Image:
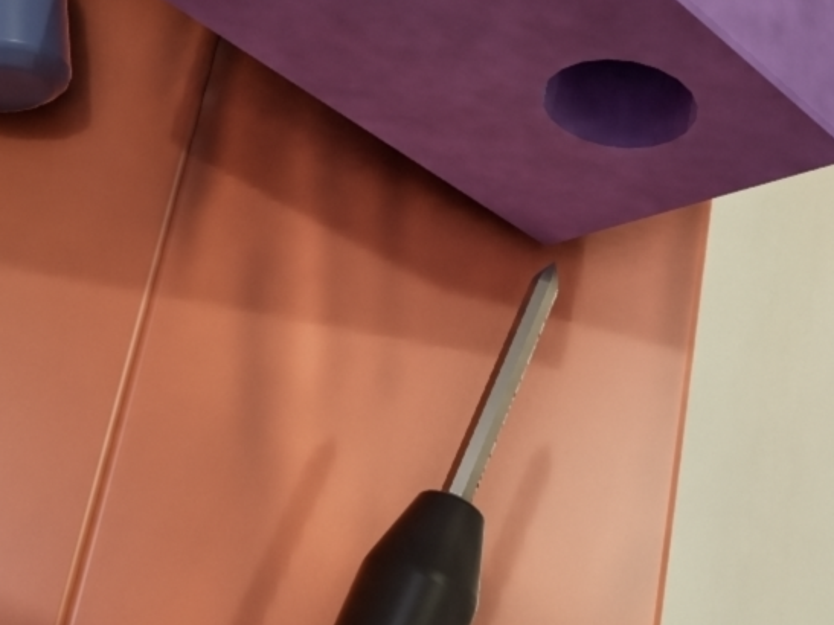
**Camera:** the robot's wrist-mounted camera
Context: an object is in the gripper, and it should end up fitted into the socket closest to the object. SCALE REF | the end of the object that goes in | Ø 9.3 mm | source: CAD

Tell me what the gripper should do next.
Tilt the object's back end 10 degrees right and 4 degrees farther from the camera, pivoting on its leading end. Move the object 3 mm right and 1 mm farther from the camera. Then push it straight in.

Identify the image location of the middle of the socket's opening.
[618, 106]

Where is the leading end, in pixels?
[555, 260]

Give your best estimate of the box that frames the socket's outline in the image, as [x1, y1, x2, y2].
[542, 59, 696, 147]

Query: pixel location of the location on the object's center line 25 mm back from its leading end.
[440, 535]

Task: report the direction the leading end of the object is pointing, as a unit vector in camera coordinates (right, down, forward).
[0.40, -0.86, 0.32]

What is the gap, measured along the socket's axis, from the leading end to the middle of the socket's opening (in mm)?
16 mm

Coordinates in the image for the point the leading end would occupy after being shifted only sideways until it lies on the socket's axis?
[586, 273]

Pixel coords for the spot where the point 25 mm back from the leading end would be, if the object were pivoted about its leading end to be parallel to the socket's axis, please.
[495, 557]

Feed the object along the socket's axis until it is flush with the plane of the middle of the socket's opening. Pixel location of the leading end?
[588, 92]
